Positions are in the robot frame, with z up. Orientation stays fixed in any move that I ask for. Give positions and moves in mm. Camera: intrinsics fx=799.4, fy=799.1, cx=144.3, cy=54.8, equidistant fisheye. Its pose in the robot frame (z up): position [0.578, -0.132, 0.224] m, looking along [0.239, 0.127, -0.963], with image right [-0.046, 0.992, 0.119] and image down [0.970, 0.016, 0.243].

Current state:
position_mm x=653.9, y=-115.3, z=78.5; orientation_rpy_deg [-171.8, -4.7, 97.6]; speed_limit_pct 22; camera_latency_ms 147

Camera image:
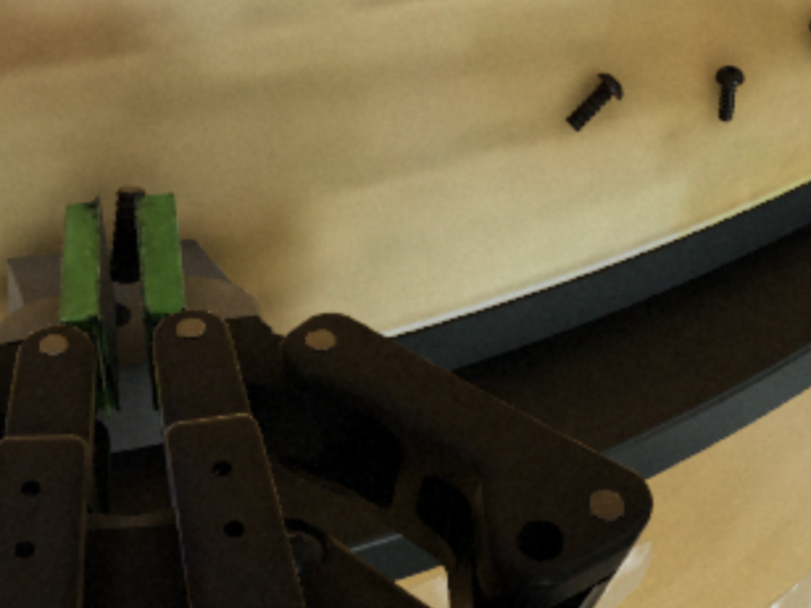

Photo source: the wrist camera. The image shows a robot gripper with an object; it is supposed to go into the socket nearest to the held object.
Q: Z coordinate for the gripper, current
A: 78.5
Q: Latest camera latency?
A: 147 ms
